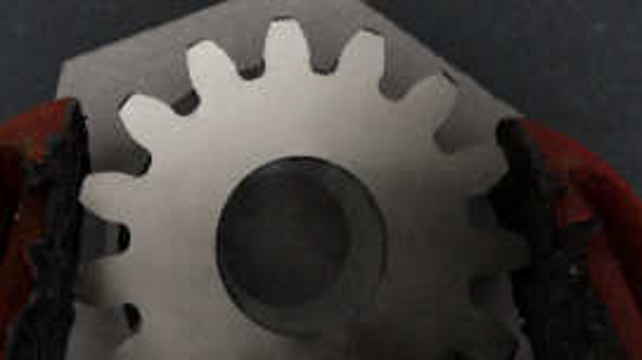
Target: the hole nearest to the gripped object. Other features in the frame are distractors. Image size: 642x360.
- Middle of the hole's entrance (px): (285, 238)
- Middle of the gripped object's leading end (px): (285, 238)
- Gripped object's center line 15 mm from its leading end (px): (293, 241)
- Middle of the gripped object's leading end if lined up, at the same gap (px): (288, 234)
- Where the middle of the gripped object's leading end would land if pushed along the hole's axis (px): (282, 241)
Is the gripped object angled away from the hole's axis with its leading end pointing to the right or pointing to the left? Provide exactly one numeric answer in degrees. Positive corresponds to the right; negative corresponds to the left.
1
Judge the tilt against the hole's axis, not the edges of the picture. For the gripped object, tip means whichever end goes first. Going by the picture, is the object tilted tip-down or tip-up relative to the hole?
tip-up
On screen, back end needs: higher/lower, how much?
Higher, 8°
